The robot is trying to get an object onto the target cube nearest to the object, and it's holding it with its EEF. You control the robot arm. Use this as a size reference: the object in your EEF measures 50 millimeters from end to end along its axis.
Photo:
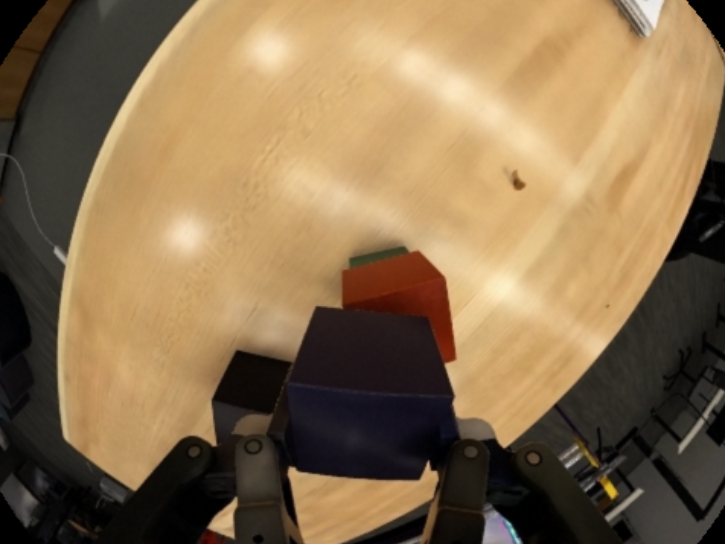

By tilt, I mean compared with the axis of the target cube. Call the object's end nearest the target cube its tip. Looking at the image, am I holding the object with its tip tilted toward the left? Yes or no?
No
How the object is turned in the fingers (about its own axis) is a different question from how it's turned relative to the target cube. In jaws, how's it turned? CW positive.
+5.8°
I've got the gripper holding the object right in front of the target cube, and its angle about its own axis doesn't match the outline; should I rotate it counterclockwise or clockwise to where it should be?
Rotate it 19.7° counterclockwise.
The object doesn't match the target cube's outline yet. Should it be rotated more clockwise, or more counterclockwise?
It should be rotated more counterclockwise.
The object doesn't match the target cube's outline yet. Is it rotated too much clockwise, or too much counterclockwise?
It's rotated too much clockwise.
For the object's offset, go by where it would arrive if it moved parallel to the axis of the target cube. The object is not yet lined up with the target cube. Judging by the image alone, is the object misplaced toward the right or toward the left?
Toward the left
